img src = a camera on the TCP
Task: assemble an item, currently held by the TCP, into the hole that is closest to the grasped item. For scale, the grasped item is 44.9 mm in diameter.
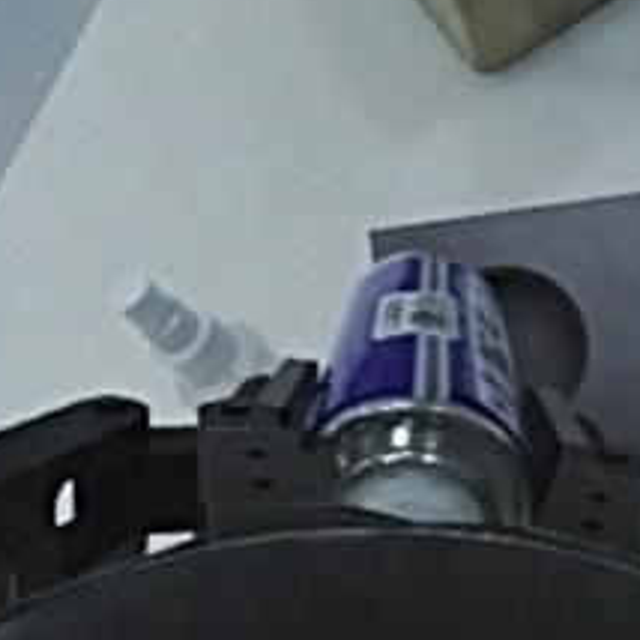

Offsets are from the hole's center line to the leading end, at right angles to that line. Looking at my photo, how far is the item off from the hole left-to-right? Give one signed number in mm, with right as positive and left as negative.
-24 mm
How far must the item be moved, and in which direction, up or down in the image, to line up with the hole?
6 mm down
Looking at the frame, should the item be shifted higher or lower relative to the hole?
Lower
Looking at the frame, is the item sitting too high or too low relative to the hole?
Too high
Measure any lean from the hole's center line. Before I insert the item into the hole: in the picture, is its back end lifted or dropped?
Dropped
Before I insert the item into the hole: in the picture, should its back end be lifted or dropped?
Lifted
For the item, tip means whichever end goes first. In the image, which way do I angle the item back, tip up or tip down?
Tip down
